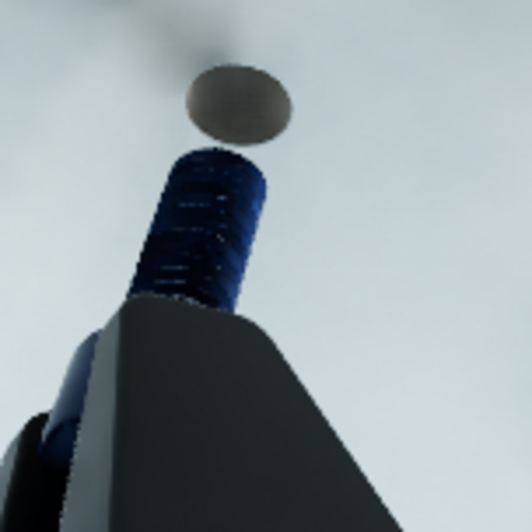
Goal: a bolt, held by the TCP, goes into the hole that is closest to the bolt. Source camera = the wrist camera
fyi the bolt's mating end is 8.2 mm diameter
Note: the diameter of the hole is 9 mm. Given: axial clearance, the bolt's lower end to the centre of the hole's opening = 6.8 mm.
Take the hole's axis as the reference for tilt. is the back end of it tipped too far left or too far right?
left

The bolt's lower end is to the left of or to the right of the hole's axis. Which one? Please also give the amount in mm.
left, 0.6 mm

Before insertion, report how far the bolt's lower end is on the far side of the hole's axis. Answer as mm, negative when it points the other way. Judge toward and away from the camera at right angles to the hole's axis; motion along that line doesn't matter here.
+2.3

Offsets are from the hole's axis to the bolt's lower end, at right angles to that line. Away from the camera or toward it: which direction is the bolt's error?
Away from the camera.

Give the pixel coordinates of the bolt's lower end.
(218, 181)

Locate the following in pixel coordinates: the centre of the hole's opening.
(238, 106)

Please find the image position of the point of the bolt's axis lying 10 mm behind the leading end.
(190, 272)

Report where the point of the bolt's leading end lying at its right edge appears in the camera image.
(267, 193)

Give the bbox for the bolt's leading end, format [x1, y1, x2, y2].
[170, 144, 267, 217]

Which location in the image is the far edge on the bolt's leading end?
(212, 216)

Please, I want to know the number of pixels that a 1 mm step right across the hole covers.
11.7

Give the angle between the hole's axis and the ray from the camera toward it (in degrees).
42.5 degrees

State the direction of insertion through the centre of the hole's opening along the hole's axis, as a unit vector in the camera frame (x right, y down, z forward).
[0.09, -0.54, 0.84]

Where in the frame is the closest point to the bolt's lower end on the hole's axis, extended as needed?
(229, 163)

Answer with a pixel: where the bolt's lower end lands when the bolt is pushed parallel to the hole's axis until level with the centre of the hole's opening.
(228, 125)
